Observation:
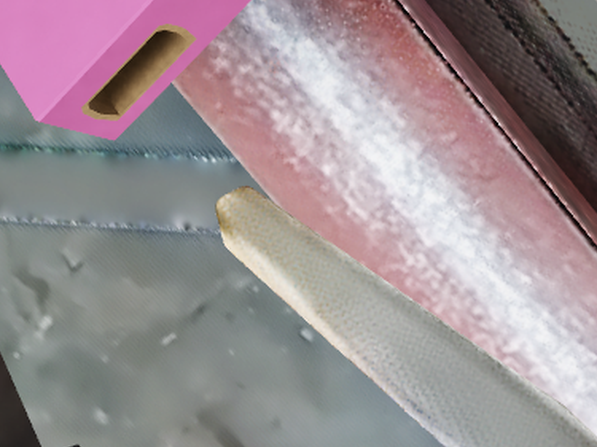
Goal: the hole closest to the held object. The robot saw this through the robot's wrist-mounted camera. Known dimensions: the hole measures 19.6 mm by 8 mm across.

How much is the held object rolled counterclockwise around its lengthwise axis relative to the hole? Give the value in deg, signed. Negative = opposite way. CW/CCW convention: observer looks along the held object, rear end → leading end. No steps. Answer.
-10

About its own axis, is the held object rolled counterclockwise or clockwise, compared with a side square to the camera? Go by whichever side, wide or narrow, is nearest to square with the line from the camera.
Counterclockwise

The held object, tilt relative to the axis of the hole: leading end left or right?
Left

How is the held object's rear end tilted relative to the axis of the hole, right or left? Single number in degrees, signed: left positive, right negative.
-16

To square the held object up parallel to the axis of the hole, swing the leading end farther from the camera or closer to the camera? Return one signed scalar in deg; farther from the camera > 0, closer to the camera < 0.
-1

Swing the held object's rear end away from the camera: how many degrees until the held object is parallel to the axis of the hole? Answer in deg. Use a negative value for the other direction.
1

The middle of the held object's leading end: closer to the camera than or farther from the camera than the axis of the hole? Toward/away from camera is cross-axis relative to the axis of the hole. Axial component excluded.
Farther

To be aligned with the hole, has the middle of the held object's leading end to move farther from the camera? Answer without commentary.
No

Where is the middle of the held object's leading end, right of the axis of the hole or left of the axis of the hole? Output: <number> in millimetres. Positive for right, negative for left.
0

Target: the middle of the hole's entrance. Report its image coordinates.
[138, 74]

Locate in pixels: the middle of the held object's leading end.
[220, 196]

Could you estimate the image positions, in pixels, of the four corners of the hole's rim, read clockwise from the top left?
[161, 26], [193, 39], [117, 118], [83, 108]

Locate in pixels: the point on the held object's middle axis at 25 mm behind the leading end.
[335, 291]

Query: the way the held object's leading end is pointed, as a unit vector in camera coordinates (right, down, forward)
[-0.77, -0.62, 0.17]

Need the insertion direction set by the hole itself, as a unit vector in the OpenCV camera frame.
[-0.56, -0.81, 0.19]

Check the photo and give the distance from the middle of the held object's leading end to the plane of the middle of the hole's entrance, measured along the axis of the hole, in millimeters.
25

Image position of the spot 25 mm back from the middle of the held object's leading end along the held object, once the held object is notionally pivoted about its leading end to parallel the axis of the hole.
[302, 320]

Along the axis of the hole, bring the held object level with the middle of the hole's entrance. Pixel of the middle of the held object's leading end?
[143, 79]
